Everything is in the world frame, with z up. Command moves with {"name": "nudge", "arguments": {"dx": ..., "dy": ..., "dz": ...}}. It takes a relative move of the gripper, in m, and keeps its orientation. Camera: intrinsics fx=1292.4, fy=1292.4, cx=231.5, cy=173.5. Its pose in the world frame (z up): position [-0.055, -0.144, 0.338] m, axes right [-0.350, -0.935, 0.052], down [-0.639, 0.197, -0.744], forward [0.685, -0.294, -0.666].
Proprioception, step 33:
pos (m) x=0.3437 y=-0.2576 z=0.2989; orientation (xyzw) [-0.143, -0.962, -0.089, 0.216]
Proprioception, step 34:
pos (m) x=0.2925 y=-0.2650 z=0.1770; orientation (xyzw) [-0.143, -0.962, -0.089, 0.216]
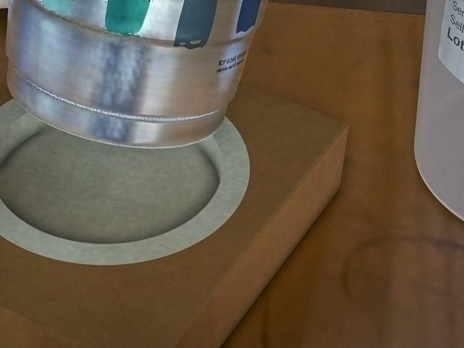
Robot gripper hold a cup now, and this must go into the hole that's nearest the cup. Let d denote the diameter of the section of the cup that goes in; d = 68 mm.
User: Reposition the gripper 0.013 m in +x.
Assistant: {"name": "nudge", "arguments": {"dx": 0.0130, "dy": 0.0000, "dz": 0.0000}}
